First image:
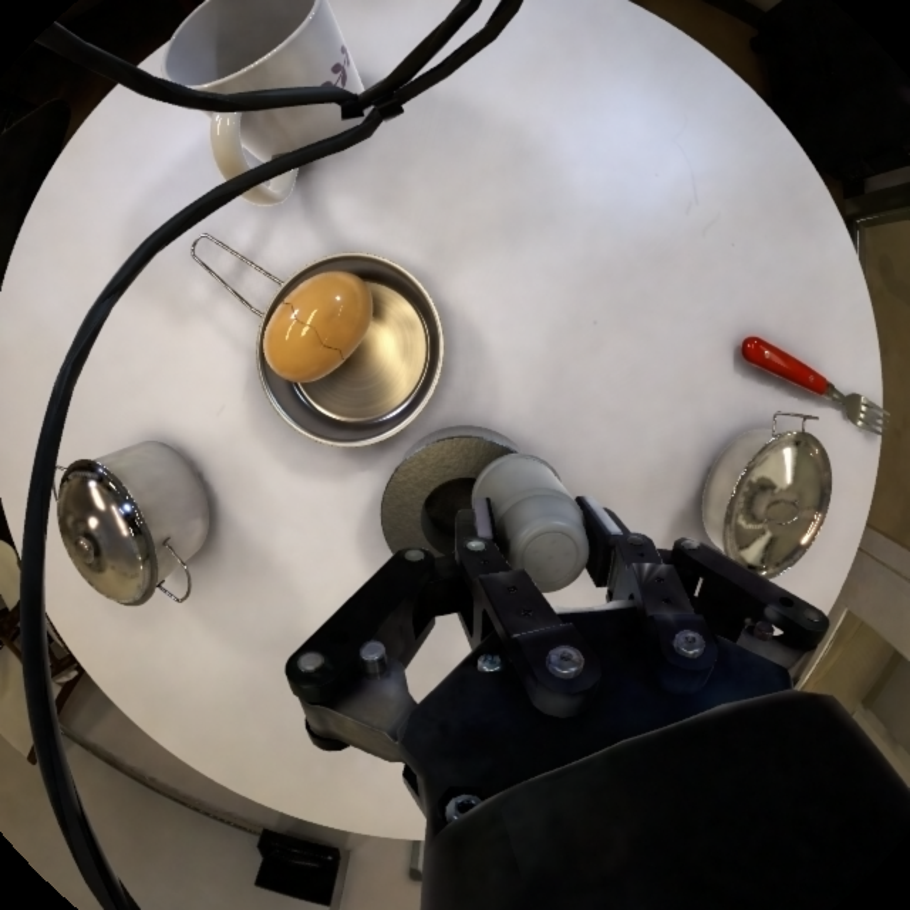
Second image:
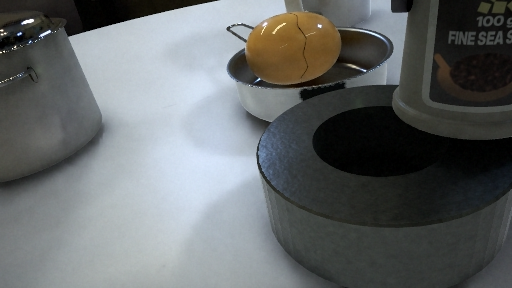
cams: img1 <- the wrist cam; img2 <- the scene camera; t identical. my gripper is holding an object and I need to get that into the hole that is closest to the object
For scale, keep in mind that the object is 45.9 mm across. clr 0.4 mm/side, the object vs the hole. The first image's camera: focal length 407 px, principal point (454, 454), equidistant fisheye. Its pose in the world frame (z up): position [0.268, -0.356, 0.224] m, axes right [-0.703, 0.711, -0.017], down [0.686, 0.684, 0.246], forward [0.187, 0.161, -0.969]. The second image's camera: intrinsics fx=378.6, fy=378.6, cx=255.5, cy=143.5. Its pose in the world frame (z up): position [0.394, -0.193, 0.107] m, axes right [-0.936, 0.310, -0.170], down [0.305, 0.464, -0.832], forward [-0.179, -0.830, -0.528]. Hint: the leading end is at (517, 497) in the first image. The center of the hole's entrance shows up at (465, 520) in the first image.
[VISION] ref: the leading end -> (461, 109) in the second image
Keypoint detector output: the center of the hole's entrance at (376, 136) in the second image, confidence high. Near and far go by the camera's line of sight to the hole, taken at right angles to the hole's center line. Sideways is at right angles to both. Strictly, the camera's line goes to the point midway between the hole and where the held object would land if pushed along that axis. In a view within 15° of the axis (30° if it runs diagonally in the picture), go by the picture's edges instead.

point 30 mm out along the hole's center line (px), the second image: (376, 58)
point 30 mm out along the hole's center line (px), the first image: (465, 546)

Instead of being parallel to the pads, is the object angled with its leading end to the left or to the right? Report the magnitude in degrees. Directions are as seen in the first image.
0 deg
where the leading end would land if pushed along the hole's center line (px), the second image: (459, 122)

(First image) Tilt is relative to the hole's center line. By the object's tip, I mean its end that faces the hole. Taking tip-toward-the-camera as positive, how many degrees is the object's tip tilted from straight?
-3 degrees

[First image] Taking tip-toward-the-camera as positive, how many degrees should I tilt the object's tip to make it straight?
3 degrees
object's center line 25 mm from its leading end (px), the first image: (526, 514)

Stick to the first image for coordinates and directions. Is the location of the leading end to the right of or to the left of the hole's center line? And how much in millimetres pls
28.1 mm right

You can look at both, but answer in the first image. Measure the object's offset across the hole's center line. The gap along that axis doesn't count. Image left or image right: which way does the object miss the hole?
Image right

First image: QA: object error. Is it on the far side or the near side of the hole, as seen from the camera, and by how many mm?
Near side, 9.3 mm
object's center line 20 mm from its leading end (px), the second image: (470, 53)

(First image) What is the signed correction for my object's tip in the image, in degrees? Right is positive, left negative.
2°
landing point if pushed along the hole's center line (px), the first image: (516, 494)
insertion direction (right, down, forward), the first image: [0.02, -0.25, 0.97]

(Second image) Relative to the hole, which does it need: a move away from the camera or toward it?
toward

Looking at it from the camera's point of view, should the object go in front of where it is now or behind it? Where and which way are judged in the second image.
front

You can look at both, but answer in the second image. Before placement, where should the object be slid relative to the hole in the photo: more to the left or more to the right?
It should be slid more to the left.

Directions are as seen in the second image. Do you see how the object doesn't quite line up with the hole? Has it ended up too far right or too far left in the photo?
It's ended up too far right.
